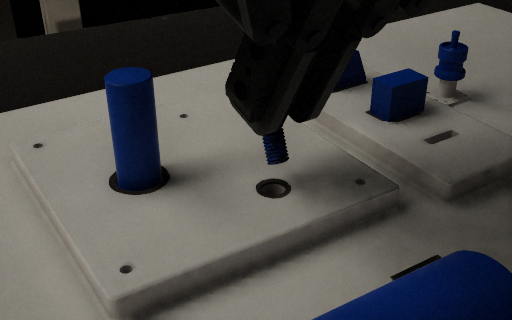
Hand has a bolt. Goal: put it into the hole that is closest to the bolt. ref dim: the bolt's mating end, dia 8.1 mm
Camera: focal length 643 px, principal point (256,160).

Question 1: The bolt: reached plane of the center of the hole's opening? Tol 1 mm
No
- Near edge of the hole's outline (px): (273,195)
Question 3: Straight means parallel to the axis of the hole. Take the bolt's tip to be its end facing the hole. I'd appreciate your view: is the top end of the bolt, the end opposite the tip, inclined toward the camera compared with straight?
No
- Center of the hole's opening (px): (273,188)
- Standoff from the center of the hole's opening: 8.6 mm
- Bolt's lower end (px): (278,161)
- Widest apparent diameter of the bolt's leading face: 23 px
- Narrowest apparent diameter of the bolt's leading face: 4 px
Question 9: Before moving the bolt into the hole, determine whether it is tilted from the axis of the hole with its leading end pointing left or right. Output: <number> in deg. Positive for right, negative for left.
12
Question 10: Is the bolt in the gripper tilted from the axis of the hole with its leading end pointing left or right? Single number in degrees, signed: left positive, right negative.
-12
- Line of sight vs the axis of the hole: 57°
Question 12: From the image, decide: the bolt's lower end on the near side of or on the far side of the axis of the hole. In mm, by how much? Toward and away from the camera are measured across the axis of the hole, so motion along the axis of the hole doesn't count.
Far side, 3.9 mm
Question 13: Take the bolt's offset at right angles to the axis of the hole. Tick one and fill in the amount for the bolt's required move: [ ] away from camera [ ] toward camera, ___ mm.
Toward camera, 3.9 mm
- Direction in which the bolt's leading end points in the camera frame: [0.20, 0.96, 0.17]
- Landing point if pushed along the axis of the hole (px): (277,182)
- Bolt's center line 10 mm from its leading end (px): (272,134)
